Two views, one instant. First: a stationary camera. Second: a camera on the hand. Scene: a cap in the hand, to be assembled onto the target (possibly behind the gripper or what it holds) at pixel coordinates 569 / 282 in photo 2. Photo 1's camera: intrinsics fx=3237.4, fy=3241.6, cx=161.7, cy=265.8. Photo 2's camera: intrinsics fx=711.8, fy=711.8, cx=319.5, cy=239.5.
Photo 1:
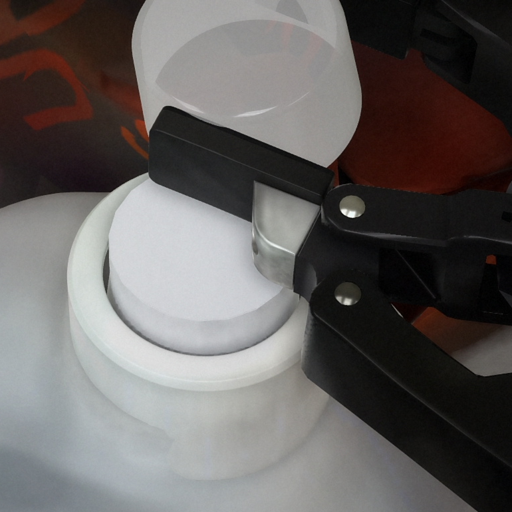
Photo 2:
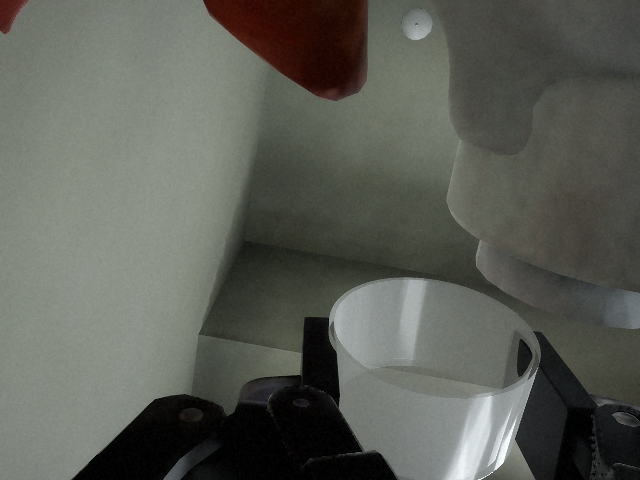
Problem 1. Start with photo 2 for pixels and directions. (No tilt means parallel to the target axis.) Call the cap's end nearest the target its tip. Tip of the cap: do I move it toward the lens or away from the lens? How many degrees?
Away from the lens, 7.2°
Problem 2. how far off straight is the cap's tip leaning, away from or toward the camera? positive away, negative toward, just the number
-7.2°
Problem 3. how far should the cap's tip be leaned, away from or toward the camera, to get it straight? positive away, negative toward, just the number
+7.2°
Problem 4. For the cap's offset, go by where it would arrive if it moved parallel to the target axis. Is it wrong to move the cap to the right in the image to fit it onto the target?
No
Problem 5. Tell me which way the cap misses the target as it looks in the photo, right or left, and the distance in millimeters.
Left, 25 millimeters
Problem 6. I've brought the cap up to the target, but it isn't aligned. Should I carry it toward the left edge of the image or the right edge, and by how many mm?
The right edge, 25 mm
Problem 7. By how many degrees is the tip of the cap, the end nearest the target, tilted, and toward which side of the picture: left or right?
2.7° to the left
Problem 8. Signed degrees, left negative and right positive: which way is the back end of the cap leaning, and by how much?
+2.7°
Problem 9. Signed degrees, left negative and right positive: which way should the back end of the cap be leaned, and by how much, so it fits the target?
-2.7°
